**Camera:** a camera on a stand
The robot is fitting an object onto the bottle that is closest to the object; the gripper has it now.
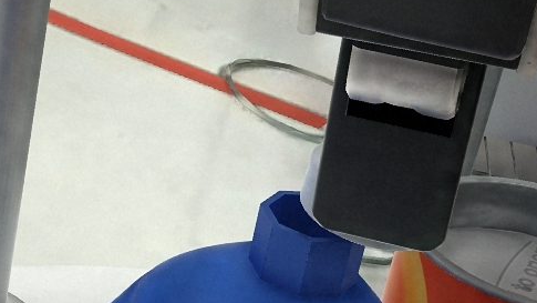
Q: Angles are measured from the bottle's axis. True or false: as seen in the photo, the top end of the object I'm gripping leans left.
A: False
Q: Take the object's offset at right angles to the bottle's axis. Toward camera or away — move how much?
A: 2.0 mm away from the camera.
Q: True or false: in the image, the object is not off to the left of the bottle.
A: True
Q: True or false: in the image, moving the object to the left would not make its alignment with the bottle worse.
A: True
